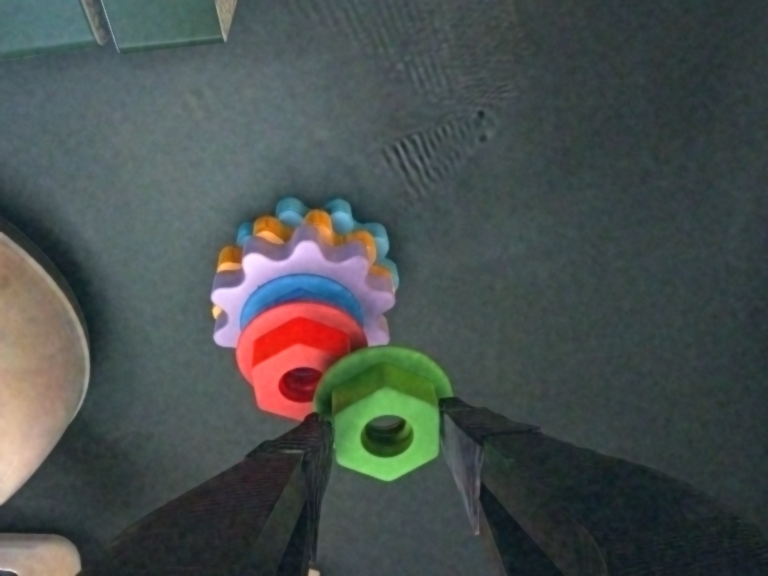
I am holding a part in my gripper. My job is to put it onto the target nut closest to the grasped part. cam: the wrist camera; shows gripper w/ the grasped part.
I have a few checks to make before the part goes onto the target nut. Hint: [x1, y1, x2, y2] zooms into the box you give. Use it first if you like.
[140, 176, 540, 576]
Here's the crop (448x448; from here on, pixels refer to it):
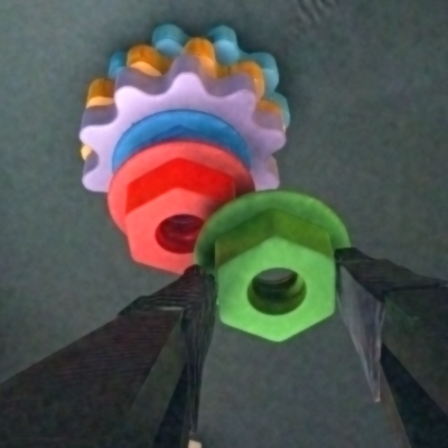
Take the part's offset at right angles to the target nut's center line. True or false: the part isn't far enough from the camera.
False
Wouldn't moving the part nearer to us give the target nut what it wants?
Yes
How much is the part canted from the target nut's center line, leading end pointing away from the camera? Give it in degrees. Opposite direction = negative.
11
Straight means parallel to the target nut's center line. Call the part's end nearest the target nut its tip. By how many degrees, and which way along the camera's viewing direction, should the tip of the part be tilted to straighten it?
11° toward the camera
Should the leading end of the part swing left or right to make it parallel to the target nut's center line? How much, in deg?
1° left
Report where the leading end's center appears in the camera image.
[272, 254]
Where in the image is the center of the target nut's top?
[182, 235]
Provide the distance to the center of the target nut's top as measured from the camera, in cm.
15.9 cm
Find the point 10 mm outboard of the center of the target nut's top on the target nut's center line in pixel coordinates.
[183, 269]
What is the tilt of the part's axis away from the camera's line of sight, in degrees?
37
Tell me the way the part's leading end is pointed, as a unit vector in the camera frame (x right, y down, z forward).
[-0.08, -0.44, 0.90]
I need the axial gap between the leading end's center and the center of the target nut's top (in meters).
0.0047
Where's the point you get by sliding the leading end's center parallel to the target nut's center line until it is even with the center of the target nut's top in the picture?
[269, 238]
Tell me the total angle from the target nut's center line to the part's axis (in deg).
11
